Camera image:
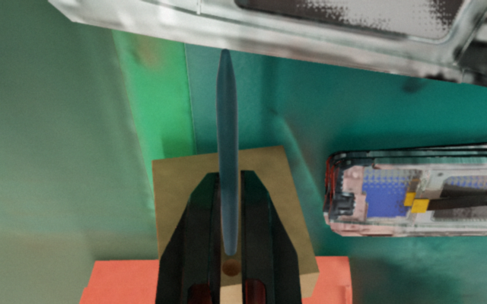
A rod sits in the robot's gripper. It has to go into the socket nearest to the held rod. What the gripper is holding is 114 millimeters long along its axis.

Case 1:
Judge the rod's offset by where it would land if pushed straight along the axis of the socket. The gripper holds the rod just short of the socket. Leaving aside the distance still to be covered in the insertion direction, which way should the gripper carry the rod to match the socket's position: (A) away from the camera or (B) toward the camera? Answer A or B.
B
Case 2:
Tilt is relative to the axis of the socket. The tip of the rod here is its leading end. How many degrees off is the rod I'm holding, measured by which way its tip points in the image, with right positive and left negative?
2°
